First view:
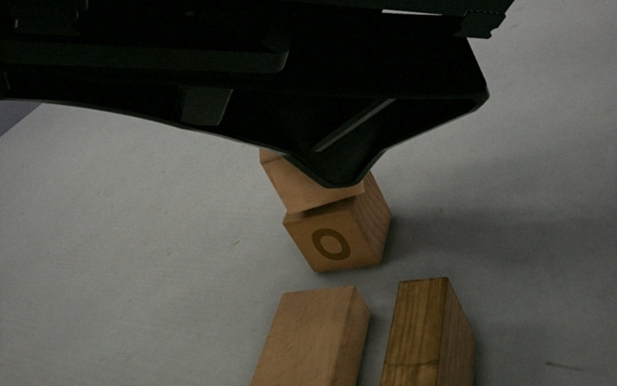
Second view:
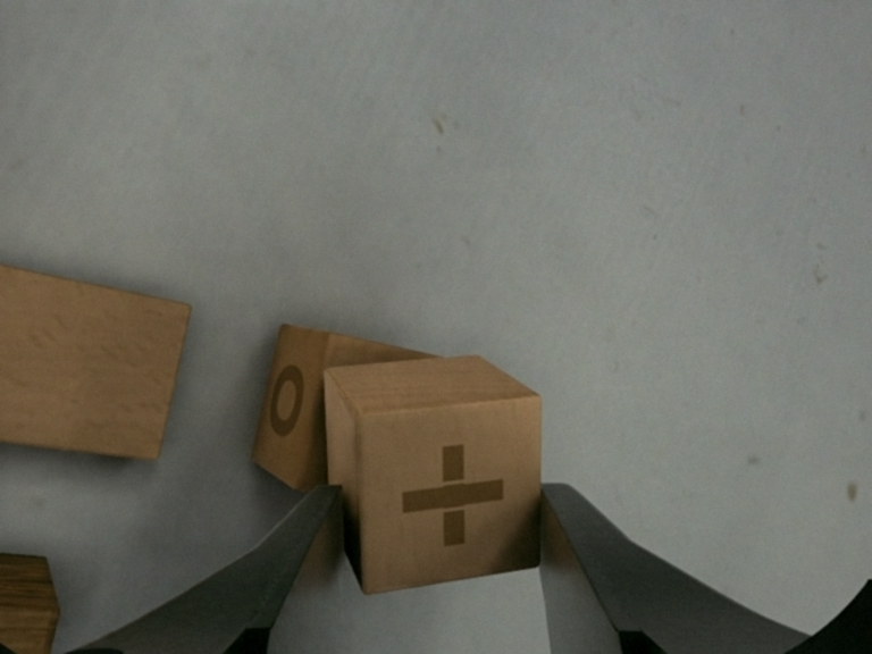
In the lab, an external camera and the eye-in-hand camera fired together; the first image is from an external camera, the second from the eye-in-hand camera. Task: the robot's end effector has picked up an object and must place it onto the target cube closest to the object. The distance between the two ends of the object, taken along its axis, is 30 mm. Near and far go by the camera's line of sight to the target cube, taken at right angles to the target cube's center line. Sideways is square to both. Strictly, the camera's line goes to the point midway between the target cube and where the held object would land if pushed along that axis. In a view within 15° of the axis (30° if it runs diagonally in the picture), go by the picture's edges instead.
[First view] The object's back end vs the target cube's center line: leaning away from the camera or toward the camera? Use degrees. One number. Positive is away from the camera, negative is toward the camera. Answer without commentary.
-13
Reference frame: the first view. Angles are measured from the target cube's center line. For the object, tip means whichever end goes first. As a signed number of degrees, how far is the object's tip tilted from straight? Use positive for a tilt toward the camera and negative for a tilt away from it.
-13°
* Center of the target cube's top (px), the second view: (384, 423)
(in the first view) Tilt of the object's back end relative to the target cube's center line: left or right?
Right
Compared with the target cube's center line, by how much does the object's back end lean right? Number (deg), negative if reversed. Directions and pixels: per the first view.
3
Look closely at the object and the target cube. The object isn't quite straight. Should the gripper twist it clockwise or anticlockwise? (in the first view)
clockwise
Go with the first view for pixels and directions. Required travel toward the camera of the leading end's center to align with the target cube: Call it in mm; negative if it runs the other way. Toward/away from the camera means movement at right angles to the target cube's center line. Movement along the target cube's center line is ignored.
1.2
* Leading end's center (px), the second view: (405, 436)
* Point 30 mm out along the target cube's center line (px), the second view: (462, 452)
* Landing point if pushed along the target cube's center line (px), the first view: (328, 186)
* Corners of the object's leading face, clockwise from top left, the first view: (284, 161), (353, 139), (365, 193), (289, 216)
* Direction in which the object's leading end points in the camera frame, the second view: [-0.29, -0.19, 0.94]
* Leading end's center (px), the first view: (322, 176)
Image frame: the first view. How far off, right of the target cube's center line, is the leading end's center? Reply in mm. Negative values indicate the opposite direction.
2.3
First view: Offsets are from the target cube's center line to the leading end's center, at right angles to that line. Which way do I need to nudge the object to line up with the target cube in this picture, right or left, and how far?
Left, 2.3 mm
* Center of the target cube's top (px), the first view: (324, 190)
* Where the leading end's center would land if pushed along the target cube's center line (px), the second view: (393, 431)
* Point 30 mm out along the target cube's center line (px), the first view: (289, 130)
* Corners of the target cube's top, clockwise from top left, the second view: (329, 330), (467, 361), (435, 509), (293, 491)
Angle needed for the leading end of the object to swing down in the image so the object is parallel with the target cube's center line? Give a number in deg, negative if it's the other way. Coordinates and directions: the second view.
11
